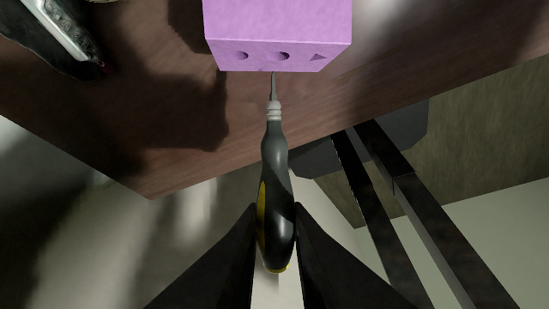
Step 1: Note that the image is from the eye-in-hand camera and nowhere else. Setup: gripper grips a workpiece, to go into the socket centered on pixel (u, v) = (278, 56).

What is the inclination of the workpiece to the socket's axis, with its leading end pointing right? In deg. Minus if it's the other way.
0.8
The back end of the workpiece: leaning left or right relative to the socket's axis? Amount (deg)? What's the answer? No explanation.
0.8° left
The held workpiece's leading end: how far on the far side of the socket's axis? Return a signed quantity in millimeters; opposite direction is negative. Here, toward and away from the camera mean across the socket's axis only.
7.0
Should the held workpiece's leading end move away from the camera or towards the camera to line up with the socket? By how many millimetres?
7.0 mm towards
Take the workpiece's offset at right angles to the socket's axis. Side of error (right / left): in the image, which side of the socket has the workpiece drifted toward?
Left
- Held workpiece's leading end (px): (272, 71)
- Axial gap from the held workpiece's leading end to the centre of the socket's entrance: 4.1 mm
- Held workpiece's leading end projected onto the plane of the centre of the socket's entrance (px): (272, 62)
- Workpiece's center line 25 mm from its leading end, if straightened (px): (274, 121)
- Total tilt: 0.8°
